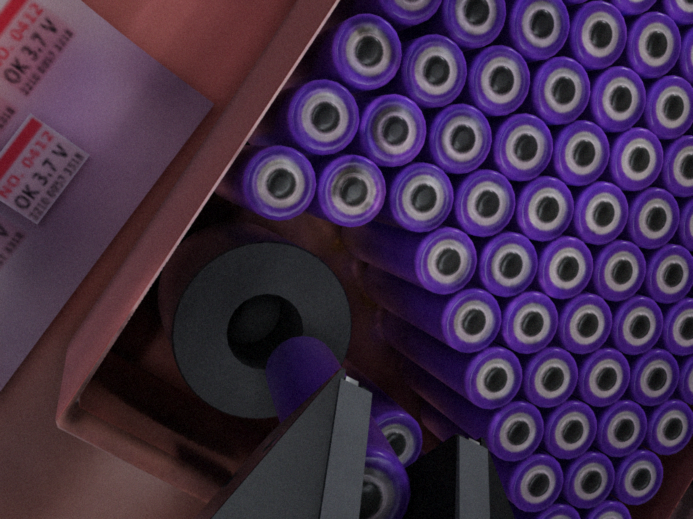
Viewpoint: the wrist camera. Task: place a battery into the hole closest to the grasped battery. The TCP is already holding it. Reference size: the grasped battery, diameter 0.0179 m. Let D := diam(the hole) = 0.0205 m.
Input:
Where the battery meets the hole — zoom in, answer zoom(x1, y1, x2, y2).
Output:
zoom(170, 250, 380, 460)
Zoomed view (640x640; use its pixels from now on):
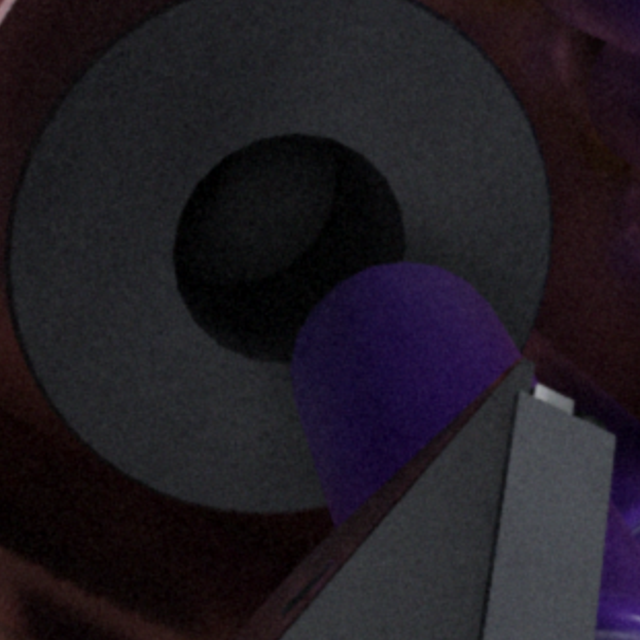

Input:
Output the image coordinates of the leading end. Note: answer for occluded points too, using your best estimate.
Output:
[397, 361]

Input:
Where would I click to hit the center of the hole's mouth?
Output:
[291, 249]

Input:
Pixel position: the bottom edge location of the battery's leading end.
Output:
[397, 463]

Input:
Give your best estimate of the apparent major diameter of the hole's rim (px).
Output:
237

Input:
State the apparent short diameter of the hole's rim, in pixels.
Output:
220

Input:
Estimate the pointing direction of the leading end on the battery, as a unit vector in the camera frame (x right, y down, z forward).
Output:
[-0.22, -0.20, 0.96]

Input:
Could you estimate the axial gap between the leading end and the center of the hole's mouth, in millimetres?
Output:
12.9

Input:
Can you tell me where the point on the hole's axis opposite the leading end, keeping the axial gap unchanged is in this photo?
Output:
[324, 288]

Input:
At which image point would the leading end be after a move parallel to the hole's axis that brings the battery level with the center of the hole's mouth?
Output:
[360, 319]

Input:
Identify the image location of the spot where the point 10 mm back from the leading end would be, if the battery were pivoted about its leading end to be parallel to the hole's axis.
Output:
[429, 399]

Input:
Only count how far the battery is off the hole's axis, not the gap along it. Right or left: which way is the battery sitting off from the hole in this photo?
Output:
right

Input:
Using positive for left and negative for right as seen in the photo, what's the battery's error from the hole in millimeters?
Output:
-6.1 mm

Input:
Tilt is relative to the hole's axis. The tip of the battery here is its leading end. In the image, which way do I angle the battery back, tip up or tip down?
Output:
Tip down

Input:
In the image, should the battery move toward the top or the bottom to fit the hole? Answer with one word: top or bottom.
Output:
top

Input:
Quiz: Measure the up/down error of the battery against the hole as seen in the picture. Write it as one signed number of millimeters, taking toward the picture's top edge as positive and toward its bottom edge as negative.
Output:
-6.9 mm

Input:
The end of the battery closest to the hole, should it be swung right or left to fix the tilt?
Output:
It should be swung left.
